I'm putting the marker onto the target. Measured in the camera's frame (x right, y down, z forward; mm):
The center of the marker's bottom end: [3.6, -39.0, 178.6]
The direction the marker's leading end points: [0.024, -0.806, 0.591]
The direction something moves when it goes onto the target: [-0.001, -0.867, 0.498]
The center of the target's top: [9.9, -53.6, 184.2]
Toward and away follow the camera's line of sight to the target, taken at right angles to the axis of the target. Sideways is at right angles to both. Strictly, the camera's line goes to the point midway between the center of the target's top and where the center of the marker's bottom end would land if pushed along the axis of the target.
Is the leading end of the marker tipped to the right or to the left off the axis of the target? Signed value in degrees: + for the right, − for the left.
1
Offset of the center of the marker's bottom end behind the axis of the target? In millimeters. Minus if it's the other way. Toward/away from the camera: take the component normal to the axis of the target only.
2.1
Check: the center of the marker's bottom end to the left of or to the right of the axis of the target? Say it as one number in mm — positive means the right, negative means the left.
-6.4
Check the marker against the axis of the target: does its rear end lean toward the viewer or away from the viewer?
Toward
